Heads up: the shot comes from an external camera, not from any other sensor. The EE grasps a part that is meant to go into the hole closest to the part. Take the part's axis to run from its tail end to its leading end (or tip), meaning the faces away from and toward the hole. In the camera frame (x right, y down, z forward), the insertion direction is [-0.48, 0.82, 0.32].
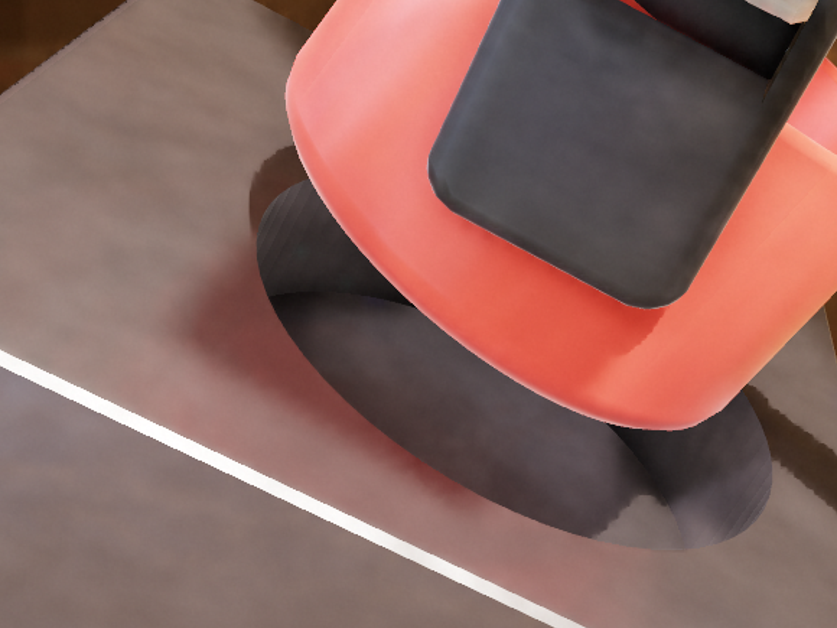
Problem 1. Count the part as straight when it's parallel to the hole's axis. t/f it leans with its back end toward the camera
false

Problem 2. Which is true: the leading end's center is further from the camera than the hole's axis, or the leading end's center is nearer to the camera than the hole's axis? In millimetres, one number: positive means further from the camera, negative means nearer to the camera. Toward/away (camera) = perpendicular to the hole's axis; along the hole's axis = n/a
-3.9

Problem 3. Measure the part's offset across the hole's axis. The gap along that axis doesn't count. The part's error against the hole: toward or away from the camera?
Toward

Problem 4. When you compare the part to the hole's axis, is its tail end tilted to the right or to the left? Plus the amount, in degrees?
Right, 9°

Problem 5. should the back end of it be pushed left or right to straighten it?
left

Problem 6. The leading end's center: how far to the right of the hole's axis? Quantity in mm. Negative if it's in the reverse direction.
-6.9

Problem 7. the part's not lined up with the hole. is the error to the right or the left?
to the left

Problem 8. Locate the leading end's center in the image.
(499, 244)

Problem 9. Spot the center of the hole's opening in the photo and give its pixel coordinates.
(526, 339)

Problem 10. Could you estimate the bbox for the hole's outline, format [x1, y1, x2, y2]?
[256, 171, 770, 549]

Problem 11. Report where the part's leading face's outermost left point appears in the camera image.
(296, 79)

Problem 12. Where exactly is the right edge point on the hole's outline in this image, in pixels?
(772, 483)

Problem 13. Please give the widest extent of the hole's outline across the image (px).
579 px

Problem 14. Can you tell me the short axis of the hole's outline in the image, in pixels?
267 px

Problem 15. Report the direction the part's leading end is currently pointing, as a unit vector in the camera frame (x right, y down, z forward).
[-0.62, 0.74, 0.26]

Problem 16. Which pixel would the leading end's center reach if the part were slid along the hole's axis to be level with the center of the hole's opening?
(456, 319)

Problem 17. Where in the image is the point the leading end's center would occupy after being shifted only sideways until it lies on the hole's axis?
(569, 266)

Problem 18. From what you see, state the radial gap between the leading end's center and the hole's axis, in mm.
7.9 mm
